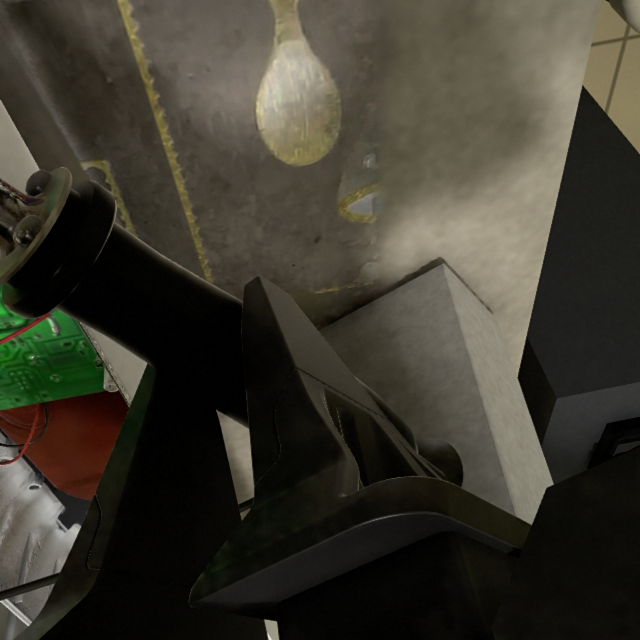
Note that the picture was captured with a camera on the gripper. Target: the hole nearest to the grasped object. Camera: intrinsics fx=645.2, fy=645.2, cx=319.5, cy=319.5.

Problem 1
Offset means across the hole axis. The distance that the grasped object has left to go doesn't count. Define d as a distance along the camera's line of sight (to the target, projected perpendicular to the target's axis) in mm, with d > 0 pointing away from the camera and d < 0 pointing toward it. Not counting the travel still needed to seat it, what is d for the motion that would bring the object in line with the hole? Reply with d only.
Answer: 15
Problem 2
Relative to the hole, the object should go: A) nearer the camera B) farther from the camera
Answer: B
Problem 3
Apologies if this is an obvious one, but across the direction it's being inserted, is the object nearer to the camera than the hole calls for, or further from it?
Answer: nearer
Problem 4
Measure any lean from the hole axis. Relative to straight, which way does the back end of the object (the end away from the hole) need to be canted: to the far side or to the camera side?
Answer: Camera side
